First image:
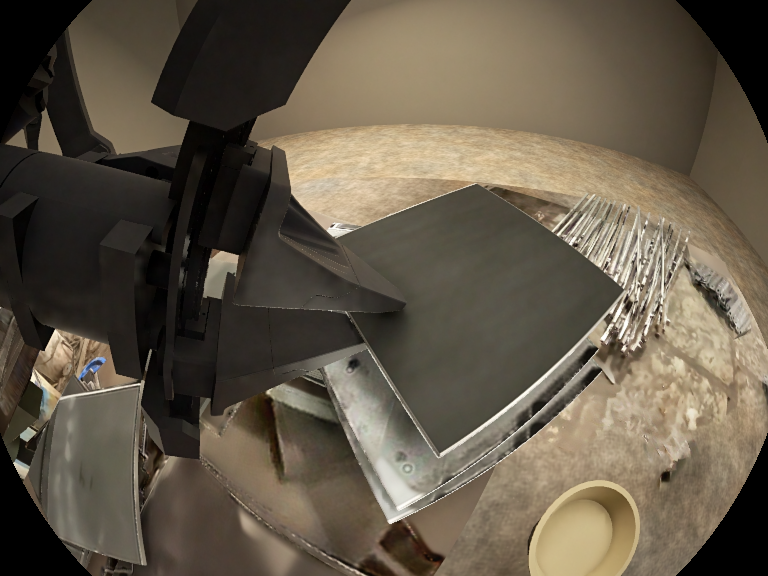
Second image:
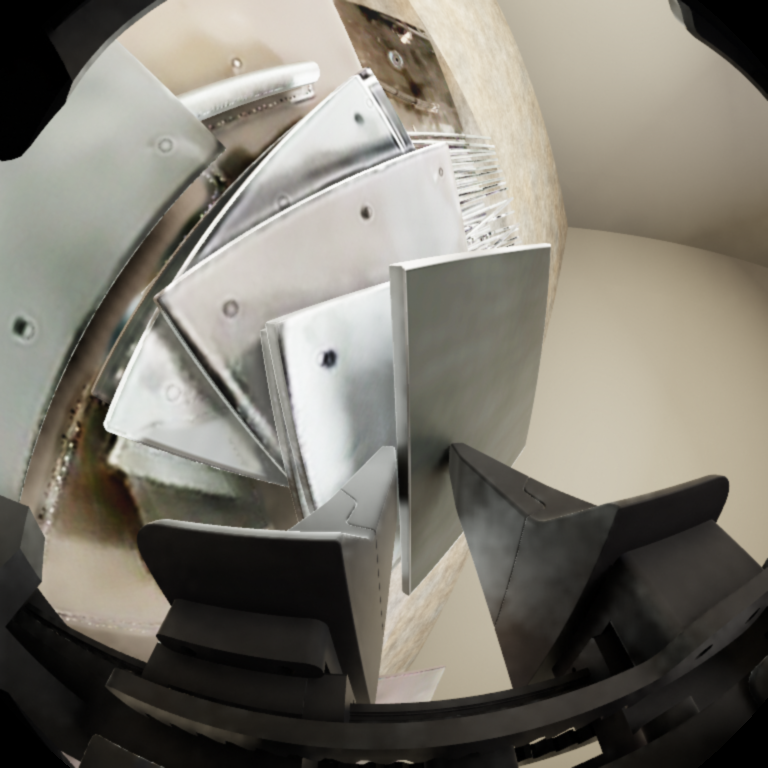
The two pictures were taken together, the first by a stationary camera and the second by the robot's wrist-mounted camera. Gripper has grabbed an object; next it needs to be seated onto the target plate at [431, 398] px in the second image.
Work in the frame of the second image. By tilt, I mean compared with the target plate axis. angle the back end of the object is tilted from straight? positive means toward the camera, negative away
+3°
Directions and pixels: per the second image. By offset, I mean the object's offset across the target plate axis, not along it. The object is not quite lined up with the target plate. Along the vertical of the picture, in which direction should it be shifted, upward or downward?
Downward
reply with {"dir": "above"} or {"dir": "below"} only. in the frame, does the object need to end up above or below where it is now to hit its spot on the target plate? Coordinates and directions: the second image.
{"dir": "below"}
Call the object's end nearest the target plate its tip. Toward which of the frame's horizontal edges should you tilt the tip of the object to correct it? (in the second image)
Toward the bottom edge
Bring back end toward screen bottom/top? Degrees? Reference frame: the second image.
Toward screen top, 3°
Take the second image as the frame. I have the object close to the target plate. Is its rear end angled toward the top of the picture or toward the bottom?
Bottom
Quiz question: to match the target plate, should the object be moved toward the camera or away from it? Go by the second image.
Toward it
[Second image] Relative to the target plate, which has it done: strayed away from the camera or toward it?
away
